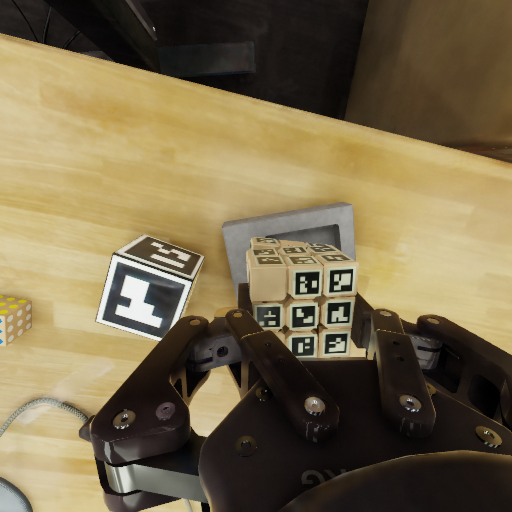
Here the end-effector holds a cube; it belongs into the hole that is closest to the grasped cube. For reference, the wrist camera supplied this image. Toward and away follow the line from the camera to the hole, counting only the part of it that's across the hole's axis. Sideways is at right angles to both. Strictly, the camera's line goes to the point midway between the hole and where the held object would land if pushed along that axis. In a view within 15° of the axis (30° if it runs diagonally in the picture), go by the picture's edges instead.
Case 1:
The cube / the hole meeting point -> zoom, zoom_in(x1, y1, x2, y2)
zoom_in(160, 130, 400, 370)
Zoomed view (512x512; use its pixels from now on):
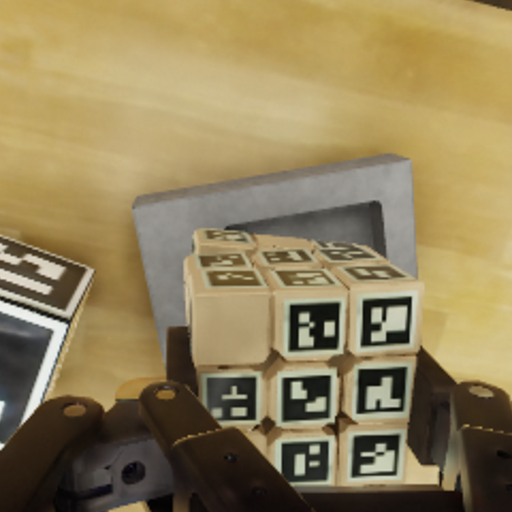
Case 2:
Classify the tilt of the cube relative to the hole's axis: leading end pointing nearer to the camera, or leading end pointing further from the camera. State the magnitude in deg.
0.7° further
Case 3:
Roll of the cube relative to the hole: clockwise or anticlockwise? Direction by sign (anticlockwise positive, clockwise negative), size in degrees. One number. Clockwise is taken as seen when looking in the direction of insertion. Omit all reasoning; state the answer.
-15.5
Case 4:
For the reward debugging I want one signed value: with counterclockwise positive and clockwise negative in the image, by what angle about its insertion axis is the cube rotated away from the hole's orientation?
-15.5°
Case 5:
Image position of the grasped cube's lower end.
(268, 314)
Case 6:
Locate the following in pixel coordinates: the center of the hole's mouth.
(311, 288)
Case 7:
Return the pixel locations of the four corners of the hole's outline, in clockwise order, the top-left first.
(222, 226), (383, 199), (393, 344), (244, 369)
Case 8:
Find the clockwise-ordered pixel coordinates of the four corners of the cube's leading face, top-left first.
(194, 226), (364, 243), (335, 394), (177, 382)
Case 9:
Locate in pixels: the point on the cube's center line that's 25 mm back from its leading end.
(280, 345)
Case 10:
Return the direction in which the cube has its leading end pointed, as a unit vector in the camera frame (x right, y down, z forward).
[-0.04, -0.29, 0.96]
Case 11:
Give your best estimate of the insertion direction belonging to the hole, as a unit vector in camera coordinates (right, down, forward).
[-0.04, -0.30, 0.95]
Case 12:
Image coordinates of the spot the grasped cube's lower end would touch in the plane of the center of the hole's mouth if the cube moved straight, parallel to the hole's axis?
(258, 289)
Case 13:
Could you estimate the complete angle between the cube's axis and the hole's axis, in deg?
1.0
